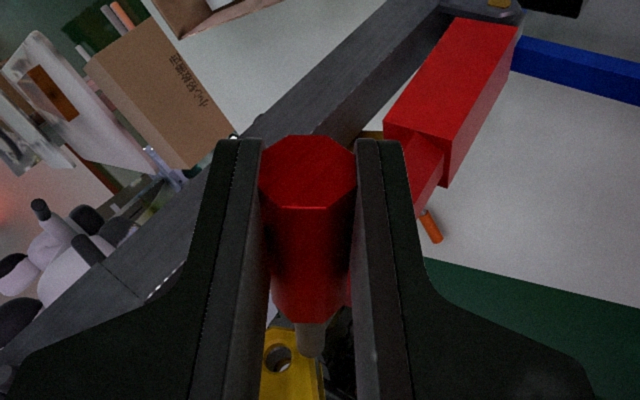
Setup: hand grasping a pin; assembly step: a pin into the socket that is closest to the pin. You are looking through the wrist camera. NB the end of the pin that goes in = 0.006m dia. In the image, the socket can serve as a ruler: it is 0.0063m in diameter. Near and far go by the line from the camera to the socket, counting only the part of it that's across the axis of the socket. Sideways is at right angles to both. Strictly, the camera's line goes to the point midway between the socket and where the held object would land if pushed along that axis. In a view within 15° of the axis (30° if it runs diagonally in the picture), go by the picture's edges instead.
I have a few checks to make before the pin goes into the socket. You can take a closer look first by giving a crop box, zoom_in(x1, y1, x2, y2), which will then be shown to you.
zoom_in(220, 230, 390, 400)
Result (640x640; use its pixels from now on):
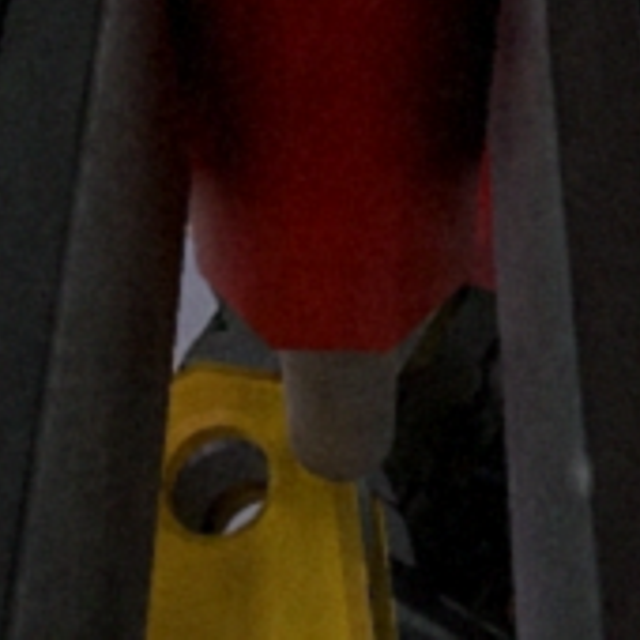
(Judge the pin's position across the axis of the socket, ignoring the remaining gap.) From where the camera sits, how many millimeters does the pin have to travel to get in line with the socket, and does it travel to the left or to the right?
7.2 mm, to the left
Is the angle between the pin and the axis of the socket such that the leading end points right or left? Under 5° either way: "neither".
left
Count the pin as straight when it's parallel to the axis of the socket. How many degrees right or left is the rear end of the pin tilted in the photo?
8° right.
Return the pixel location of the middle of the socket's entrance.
(214, 476)
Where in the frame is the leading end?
(341, 445)
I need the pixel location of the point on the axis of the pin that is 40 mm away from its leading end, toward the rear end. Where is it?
(331, 53)
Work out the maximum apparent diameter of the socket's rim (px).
117 px
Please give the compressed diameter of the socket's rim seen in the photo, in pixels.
103 px
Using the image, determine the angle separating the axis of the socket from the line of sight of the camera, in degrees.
24°
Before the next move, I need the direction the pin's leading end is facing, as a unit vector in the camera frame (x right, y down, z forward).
[-0.01, 0.64, 0.77]
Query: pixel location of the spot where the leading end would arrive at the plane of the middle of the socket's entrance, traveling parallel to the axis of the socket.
(348, 462)
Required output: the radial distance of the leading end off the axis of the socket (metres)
0.0080 m
